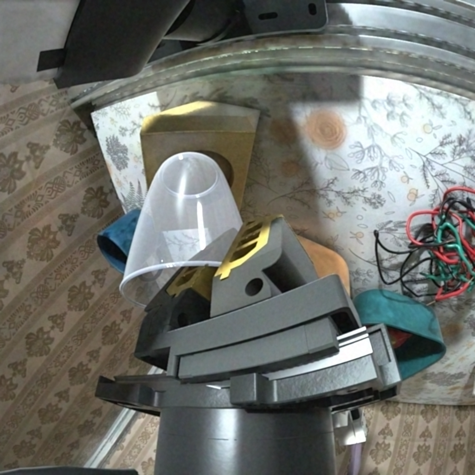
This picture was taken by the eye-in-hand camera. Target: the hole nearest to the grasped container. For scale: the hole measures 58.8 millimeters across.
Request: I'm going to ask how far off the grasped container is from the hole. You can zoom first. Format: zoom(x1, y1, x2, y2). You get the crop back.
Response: zoom(60, 80, 280, 300)
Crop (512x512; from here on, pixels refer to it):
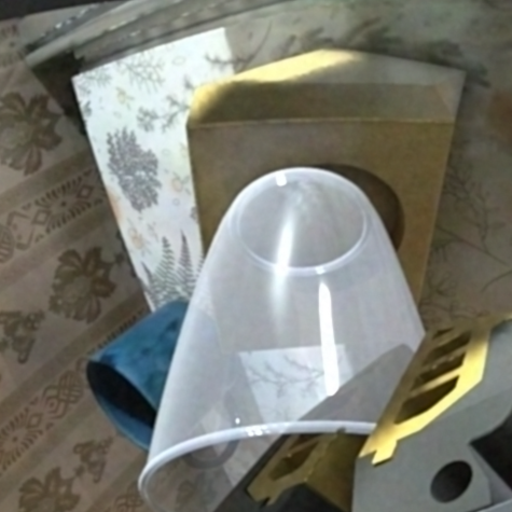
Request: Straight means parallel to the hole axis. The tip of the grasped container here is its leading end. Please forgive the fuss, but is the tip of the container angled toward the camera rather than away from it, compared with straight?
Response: Yes
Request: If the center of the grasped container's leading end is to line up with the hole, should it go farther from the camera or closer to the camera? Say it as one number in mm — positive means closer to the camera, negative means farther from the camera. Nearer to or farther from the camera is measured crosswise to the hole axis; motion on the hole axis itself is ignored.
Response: -9
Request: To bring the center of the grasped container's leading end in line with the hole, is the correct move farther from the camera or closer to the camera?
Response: Farther
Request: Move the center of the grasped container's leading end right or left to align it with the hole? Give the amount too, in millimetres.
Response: 8 mm right
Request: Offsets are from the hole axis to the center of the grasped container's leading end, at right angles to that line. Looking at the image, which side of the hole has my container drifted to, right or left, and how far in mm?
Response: Left, 8 mm
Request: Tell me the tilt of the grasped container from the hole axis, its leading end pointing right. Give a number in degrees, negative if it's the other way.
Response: +4
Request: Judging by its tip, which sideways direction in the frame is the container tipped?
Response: Right
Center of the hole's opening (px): [324, 233]
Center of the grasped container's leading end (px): [301, 223]
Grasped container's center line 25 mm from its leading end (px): [301, 278]
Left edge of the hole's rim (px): [242, 245]
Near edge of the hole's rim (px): [317, 163]
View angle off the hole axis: 38°
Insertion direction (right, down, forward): [-0.20, -0.78, 0.59]
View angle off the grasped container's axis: 43°
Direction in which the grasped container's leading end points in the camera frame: [-0.13, -0.85, 0.52]
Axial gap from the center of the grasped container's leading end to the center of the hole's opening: 4 mm
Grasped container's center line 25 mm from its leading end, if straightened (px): [306, 272]
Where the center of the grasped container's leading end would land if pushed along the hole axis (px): [300, 216]
